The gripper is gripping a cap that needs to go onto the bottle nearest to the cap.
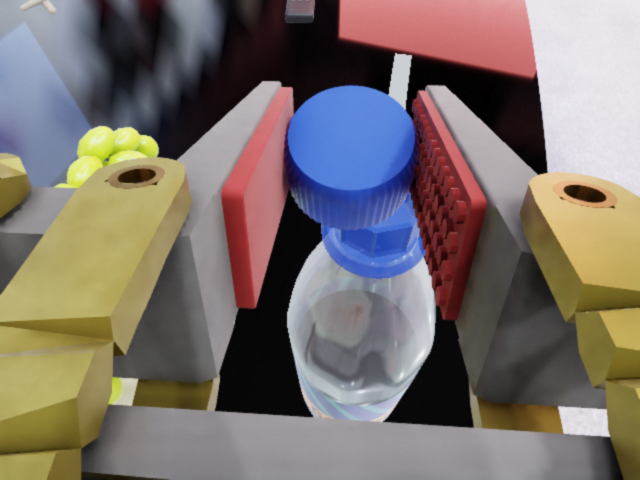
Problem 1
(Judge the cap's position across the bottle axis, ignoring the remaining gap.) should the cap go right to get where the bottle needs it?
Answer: yes

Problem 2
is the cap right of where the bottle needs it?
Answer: no

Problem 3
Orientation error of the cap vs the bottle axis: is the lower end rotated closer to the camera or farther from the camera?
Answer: Farther

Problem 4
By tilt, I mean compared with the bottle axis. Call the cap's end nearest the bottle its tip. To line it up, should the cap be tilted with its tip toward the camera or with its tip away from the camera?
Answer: Tilt it 9° with its tip toward the camera.
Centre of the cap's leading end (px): (349, 174)
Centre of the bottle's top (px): (381, 193)
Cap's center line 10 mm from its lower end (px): (350, 151)
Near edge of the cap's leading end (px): (341, 230)
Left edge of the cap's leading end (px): (289, 168)
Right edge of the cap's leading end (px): (410, 180)
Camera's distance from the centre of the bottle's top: 11.1 cm
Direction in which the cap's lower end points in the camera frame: [0.04, 0.39, 0.92]
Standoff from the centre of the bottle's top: 7 mm
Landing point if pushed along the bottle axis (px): (348, 192)
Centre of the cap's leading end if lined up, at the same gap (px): (384, 176)
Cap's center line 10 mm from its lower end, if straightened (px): (350, 145)
